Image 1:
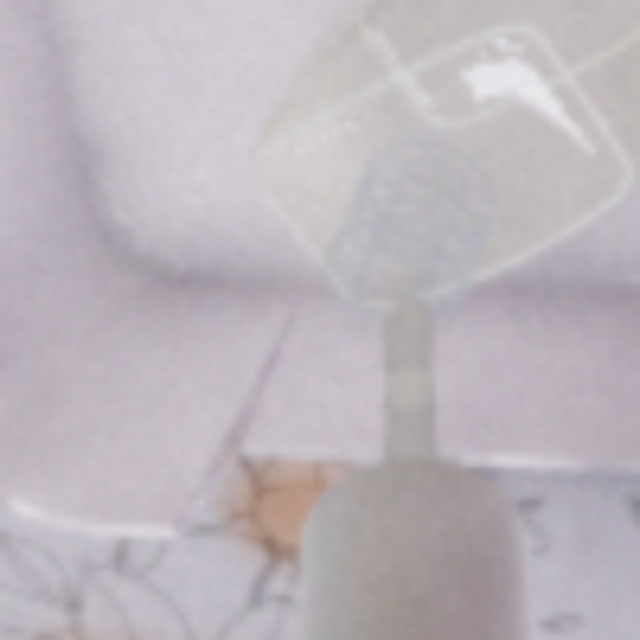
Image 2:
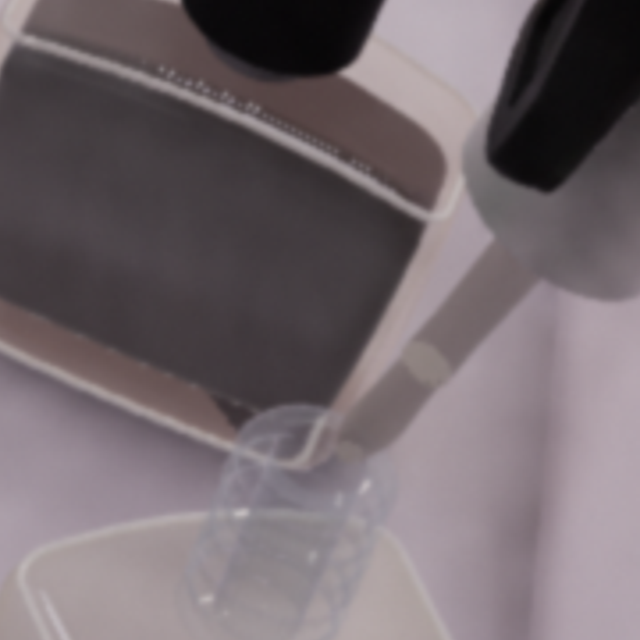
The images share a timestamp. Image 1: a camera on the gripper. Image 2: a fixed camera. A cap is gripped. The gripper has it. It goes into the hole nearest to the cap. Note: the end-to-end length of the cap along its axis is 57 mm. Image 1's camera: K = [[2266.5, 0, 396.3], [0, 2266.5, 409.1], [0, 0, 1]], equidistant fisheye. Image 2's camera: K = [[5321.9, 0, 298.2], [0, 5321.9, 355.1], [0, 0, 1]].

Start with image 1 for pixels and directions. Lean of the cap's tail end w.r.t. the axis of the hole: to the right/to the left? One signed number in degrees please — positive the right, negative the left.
13

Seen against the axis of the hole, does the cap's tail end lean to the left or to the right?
Right
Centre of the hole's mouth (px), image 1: [391, 288]
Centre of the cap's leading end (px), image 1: [406, 305]
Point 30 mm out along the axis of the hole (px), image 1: [291, 538]
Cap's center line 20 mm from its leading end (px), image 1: [411, 474]
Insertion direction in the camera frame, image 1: [0.23, -0.61, 0.76]
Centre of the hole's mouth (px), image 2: [320, 459]
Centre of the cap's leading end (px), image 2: [349, 452]
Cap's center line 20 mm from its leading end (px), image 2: [506, 272]
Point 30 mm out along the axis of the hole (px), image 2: [457, 129]
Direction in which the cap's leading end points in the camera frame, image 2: [-0.50, 0.59, 0.64]
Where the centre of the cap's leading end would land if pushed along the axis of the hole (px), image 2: [341, 469]
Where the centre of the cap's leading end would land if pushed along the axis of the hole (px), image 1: [411, 293]

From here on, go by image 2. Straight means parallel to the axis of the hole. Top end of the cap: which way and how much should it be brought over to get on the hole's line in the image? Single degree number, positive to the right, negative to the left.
-14°

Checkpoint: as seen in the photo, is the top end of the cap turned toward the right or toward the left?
right
